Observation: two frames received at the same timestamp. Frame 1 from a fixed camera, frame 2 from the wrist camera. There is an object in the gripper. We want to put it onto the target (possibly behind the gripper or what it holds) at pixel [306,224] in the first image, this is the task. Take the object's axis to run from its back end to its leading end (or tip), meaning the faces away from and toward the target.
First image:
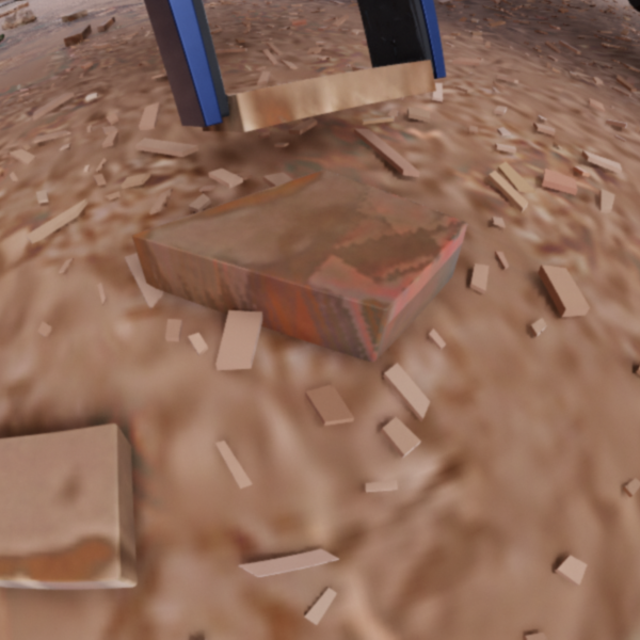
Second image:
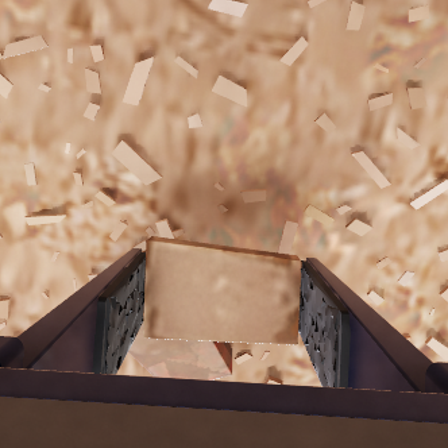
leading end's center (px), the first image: (319, 108)
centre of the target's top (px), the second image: (163, 343)
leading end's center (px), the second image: (222, 285)
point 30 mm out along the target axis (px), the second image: (148, 412)
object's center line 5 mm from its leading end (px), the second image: (222, 289)
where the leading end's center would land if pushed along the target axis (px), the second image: (223, 275)
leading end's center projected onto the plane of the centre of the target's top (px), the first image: (319, 129)
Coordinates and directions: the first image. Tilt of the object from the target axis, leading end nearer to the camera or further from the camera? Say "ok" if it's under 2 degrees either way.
nearer
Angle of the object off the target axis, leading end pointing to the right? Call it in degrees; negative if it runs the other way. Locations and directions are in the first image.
10
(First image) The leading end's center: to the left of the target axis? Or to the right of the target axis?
right
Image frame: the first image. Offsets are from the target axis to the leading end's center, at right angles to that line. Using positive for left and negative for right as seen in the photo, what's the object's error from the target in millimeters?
-3 mm
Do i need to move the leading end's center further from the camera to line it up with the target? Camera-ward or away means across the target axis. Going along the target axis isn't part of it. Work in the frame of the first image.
no
